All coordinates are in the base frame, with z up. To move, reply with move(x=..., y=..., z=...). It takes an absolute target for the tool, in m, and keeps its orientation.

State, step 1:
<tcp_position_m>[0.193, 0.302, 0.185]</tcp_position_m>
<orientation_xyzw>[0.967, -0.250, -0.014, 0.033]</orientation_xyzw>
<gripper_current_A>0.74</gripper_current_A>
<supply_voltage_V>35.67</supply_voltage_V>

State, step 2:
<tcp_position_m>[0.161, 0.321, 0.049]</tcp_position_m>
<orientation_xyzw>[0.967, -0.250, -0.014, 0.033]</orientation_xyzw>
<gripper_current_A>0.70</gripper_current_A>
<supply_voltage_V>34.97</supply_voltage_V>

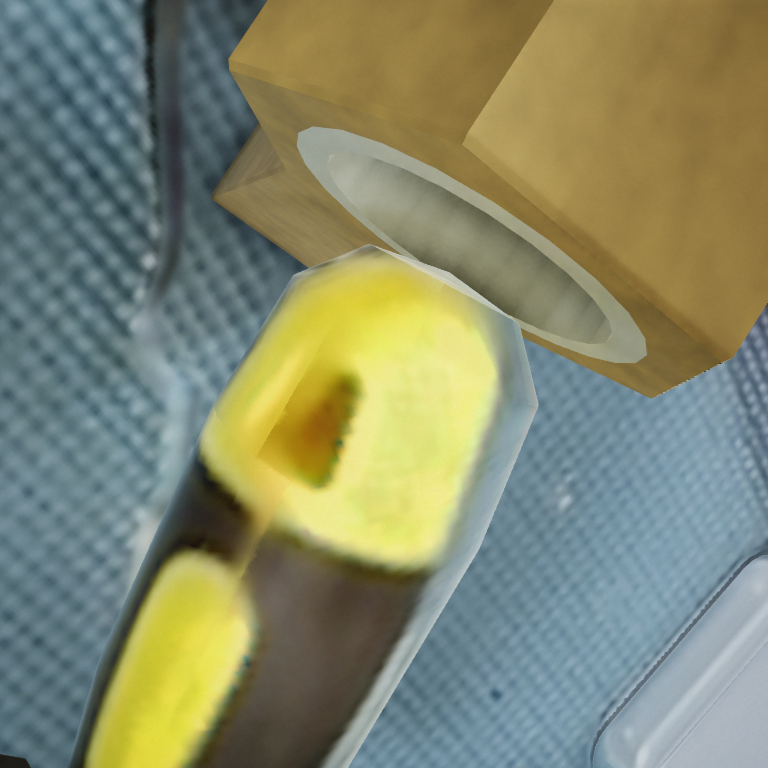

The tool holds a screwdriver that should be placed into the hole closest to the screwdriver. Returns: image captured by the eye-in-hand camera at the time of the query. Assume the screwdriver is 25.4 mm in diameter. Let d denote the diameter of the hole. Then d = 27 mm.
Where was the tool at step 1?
[0.193, 0.302, 0.185]
